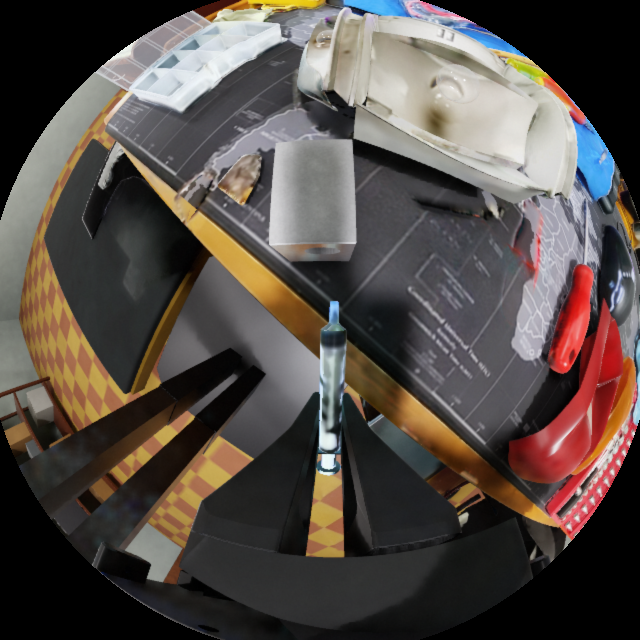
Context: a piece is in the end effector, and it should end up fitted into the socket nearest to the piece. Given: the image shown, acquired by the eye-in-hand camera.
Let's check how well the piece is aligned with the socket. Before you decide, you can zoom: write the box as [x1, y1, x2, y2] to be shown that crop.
[240, 190, 460, 410]
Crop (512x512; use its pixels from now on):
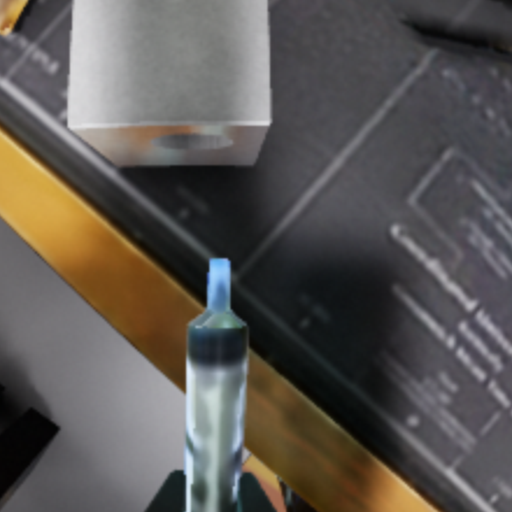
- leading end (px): (219, 258)
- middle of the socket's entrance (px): (191, 142)
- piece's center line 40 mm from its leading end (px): (213, 466)
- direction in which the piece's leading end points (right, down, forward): [0.02, -0.99, -0.10]
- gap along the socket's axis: 21.4 mm
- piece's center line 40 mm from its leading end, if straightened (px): (216, 466)
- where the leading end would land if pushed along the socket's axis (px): (219, 142)

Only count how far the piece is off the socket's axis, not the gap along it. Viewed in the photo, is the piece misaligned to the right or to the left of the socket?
Right

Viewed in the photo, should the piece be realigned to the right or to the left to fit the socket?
Left

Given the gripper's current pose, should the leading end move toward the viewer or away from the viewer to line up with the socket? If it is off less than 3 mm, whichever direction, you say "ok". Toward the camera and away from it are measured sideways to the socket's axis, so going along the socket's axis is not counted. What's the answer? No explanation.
ok
